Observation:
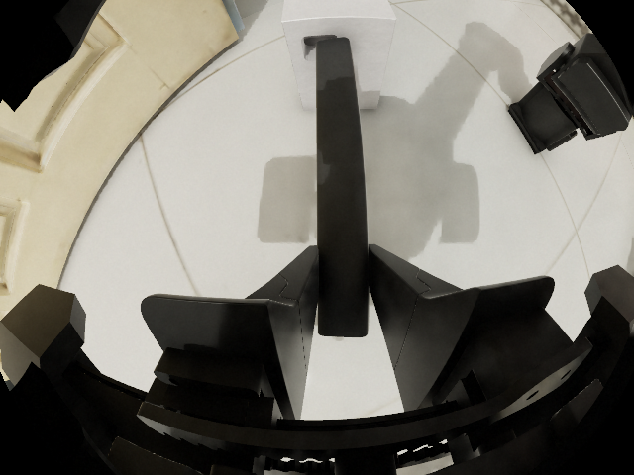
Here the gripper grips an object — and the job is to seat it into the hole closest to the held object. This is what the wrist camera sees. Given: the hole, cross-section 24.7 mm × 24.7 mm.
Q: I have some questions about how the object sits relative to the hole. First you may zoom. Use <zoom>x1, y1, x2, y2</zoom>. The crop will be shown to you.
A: <zoom>280, 0, 430, 150</zoom>
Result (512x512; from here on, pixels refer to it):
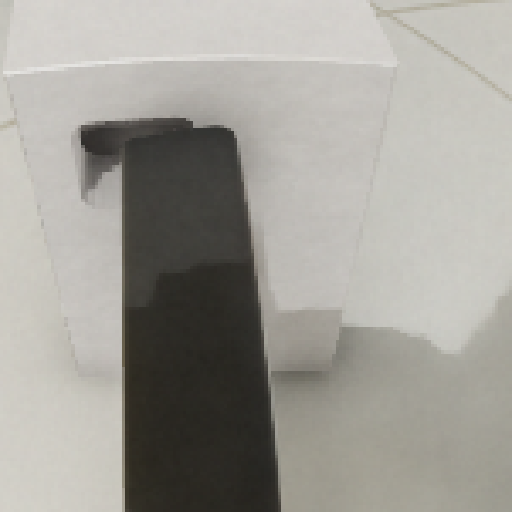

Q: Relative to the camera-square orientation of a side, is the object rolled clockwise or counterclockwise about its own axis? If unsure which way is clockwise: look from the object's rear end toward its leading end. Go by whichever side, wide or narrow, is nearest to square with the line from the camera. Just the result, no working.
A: counterclockwise

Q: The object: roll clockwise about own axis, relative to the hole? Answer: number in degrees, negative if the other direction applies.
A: -9.2

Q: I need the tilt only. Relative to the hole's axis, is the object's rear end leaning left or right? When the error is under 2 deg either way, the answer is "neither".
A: neither

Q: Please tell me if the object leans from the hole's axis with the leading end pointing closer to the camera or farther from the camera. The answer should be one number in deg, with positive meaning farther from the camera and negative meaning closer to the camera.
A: 0.8
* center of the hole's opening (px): (137, 164)
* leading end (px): (185, 170)
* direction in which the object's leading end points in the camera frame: [-0.01, -0.99, 0.11]
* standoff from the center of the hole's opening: 2.9 mm
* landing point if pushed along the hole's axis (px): (184, 161)
